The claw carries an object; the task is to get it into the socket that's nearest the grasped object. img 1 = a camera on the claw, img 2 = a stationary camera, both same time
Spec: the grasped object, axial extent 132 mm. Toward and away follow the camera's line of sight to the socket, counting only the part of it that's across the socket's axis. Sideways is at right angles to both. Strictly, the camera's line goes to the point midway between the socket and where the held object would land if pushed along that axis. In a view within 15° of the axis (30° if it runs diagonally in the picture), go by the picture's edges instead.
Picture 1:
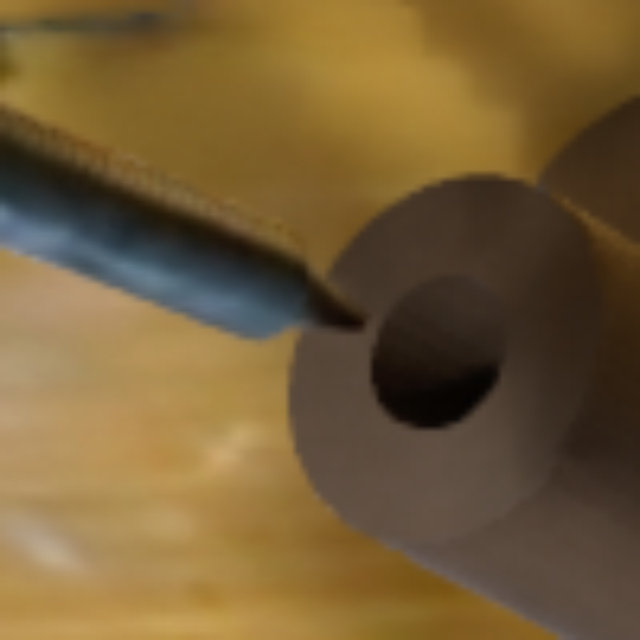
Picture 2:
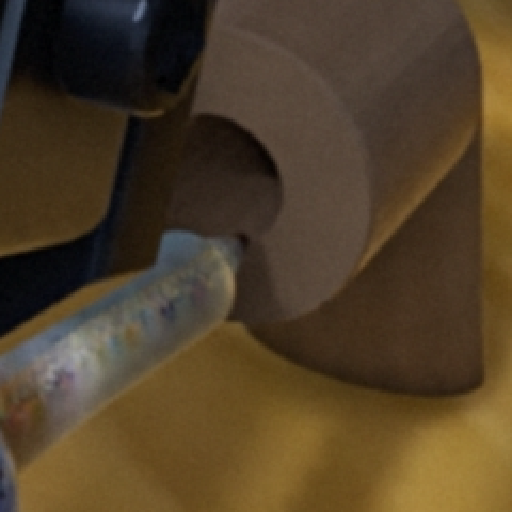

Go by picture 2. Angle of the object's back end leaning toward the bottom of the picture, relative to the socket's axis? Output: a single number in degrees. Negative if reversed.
-3
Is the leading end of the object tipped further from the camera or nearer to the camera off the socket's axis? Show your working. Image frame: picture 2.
If it were straight, the object would be seen about 36° from end-on
It's seen about 30° from end-on
Its back end leans 36 - 30 = 6° nearer to the camera, so its leading end points further from the camera
Answer: further
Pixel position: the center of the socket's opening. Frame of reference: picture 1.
(438, 351)
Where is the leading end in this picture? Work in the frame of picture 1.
(363, 322)
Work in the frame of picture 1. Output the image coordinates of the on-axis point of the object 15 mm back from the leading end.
(186, 252)
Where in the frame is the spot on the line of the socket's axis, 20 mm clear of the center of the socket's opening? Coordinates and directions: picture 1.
(198, 213)
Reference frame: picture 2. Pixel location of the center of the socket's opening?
(218, 179)
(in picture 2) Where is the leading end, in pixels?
(242, 239)
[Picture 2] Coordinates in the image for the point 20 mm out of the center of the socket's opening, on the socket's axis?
(68, 316)
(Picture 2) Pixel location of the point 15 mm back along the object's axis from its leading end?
(143, 318)
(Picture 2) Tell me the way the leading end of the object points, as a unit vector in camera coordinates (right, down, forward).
[0.19, -0.28, 0.94]
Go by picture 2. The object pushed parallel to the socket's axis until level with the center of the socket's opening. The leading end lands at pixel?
(257, 225)
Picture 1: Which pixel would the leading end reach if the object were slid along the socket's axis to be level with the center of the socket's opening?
(388, 336)
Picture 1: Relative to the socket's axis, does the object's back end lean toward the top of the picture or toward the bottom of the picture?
down
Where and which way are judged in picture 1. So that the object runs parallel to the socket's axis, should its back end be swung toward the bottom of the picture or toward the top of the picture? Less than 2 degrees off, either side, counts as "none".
up
